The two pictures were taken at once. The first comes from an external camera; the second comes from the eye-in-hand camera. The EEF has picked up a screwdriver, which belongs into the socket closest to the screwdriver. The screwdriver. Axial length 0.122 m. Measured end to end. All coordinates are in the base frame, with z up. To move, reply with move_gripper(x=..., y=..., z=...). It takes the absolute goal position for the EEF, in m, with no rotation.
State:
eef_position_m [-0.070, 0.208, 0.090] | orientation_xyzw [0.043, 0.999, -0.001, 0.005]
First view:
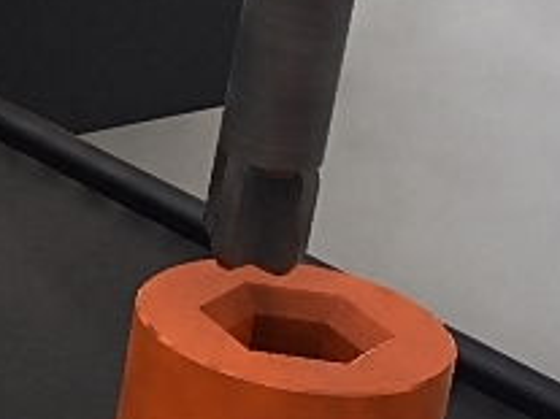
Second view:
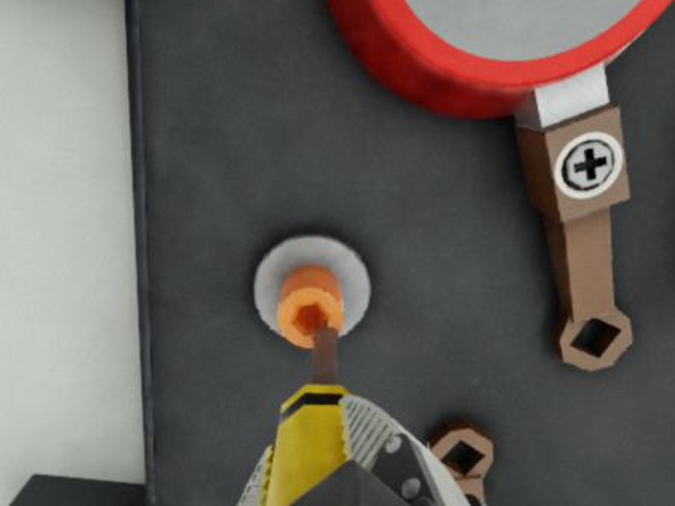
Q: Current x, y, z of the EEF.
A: [-0.070, 0.208, 0.090]

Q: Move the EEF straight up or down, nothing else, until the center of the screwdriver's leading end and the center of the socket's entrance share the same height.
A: move_gripper(x=-0.070, y=0.208, z=0.083)

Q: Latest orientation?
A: [0.043, 0.999, -0.001, 0.005]
